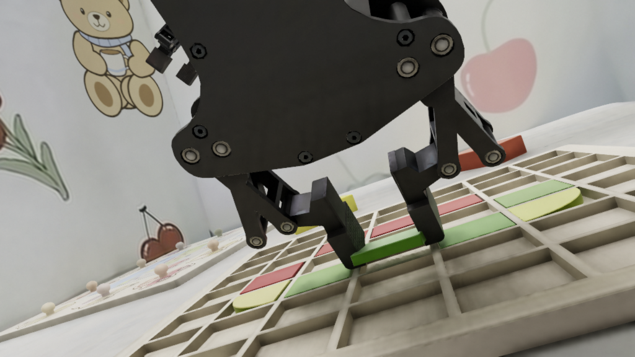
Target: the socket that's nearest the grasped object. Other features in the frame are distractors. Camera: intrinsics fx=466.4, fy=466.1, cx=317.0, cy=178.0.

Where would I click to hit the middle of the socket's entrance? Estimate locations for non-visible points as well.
[394, 254]
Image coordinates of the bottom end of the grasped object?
[393, 249]
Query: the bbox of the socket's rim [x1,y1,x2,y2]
[358, 235, 431, 275]
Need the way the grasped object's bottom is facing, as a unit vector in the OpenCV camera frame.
[0.34, 0.94, -0.07]
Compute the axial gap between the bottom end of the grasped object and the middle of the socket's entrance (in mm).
2.6 mm
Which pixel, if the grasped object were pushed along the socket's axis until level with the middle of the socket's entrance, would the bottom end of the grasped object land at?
[395, 255]
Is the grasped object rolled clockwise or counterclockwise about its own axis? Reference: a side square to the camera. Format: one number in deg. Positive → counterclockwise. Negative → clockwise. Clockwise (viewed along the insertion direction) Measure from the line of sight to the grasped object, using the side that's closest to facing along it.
-12
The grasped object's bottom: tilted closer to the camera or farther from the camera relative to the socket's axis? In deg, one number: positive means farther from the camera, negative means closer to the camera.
-6
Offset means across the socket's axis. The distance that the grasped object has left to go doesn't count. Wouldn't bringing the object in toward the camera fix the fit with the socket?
No
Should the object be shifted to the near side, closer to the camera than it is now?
No
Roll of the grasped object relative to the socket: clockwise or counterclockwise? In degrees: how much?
Clockwise, 7 deg
